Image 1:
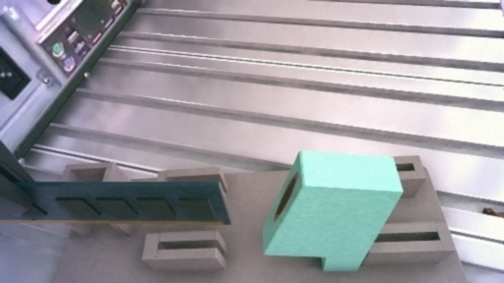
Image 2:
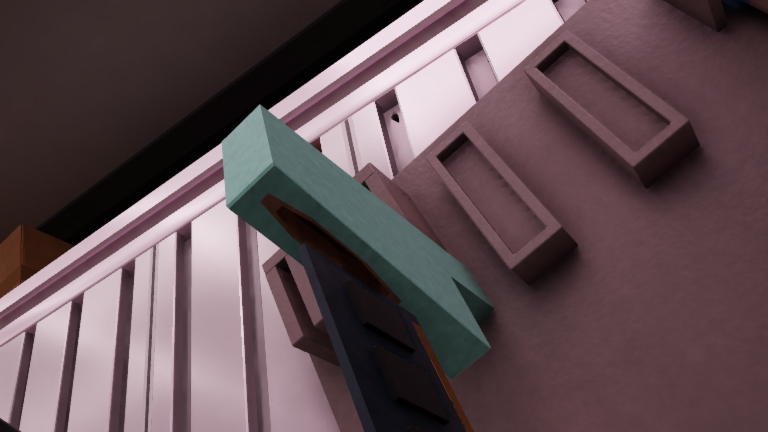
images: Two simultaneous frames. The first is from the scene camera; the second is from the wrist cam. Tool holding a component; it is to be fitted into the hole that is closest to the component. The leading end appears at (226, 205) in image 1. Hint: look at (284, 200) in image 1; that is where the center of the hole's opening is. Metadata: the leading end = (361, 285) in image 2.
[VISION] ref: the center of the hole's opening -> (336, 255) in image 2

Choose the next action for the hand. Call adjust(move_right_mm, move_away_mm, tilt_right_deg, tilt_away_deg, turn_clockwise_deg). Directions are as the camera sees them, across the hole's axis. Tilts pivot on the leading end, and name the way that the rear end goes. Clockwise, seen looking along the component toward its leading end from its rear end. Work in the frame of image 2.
adjust(-2.6, 6.8, -4, -12, 0)
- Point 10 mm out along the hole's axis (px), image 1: (256, 198)
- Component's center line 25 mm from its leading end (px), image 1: (149, 205)
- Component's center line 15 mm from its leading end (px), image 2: (393, 355)
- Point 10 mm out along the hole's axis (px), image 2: (345, 284)
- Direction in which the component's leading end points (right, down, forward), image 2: [-0.34, -0.62, 0.71]
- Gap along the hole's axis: 20 mm
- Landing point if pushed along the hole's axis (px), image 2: (339, 222)
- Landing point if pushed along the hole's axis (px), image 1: (288, 209)
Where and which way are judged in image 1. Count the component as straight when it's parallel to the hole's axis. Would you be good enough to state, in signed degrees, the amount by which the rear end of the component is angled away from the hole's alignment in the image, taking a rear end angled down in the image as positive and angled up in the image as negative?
+3°
